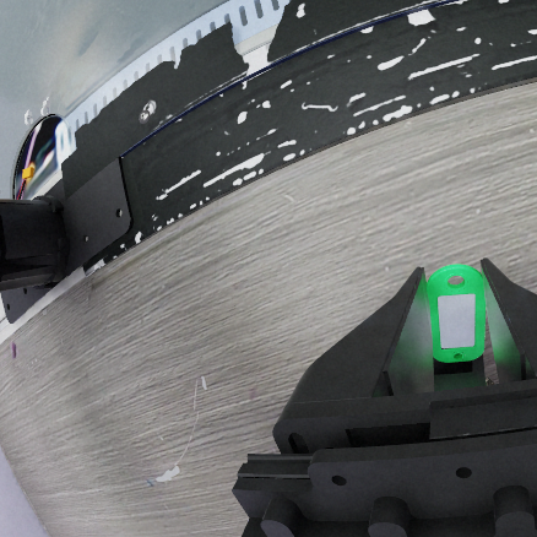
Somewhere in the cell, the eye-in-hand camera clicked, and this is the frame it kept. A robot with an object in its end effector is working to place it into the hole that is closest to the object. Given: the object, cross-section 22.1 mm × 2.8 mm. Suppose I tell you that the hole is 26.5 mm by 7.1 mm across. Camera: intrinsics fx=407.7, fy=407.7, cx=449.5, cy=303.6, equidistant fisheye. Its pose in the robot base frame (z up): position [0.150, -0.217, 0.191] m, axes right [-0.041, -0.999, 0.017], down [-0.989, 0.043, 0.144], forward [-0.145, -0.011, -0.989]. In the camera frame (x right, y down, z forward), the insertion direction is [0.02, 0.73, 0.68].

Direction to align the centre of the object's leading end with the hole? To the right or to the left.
left

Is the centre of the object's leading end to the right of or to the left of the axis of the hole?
right

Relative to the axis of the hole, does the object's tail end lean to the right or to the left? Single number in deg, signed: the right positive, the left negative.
-1

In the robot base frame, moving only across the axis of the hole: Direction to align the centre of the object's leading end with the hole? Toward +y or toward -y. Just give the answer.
+y

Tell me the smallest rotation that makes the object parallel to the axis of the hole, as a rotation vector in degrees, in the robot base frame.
[0, -2, 0]

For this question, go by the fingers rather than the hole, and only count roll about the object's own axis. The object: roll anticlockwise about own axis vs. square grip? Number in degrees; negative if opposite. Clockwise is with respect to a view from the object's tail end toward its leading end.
2

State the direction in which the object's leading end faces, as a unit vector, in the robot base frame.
[-0.84, -0.01, -0.54]

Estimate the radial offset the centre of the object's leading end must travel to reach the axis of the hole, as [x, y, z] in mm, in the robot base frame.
[0.2, 6.8, -0.3]

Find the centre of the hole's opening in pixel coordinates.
[442, 367]

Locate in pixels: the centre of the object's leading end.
[458, 360]

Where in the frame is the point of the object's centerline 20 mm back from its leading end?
[457, 327]

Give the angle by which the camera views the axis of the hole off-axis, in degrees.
38°

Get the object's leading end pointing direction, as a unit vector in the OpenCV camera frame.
[0.03, 0.75, 0.66]

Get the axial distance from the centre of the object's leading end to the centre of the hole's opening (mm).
5.2 mm

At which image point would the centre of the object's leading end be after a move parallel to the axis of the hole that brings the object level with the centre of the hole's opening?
[458, 367]

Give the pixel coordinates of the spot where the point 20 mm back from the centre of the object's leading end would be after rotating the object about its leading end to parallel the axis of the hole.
[457, 328]
